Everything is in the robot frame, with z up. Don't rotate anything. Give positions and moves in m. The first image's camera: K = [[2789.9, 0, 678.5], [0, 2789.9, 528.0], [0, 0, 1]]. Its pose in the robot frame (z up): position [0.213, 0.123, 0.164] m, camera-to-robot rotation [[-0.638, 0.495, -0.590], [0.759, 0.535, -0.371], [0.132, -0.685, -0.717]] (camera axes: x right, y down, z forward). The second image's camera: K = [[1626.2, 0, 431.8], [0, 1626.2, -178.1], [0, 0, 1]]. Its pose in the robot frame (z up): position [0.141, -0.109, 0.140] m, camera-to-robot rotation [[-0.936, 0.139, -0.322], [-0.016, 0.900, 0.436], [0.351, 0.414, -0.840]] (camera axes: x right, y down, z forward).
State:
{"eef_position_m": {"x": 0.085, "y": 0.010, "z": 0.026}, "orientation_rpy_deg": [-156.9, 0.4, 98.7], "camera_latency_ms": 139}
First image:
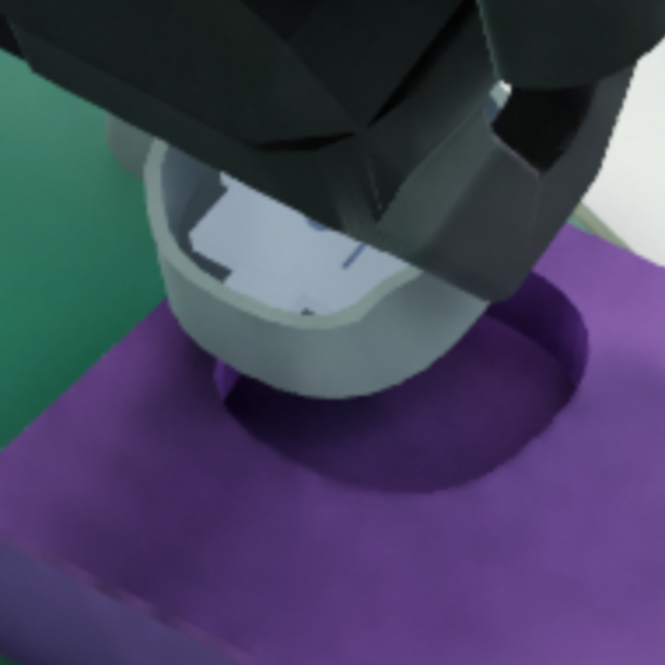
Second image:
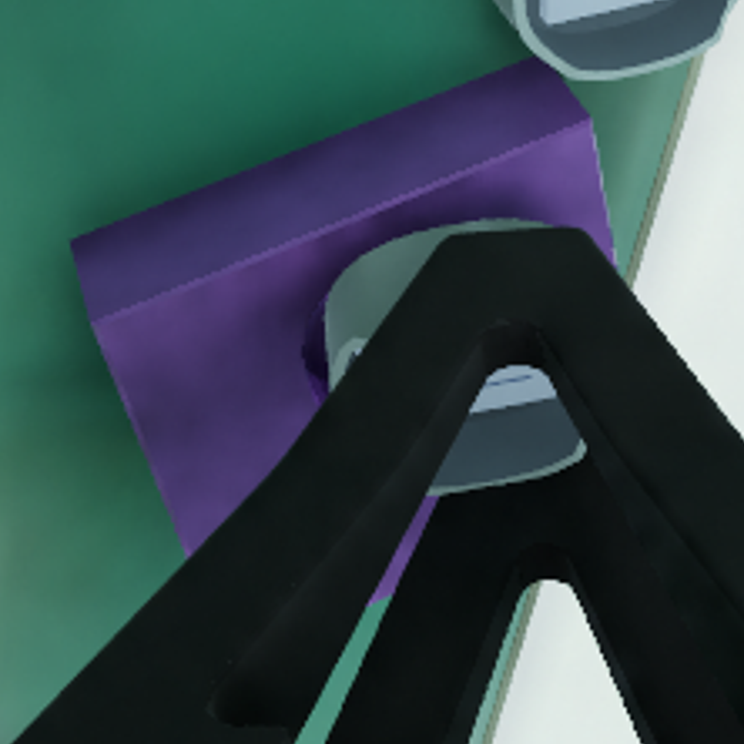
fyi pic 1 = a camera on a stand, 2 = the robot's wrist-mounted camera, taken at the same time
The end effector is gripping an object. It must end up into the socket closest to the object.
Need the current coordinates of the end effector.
{"x": 0.085, "y": 0.010, "z": 0.026}
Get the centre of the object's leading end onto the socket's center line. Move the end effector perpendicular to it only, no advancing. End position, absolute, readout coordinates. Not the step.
{"x": 0.086, "y": 0.017, "z": 0.026}
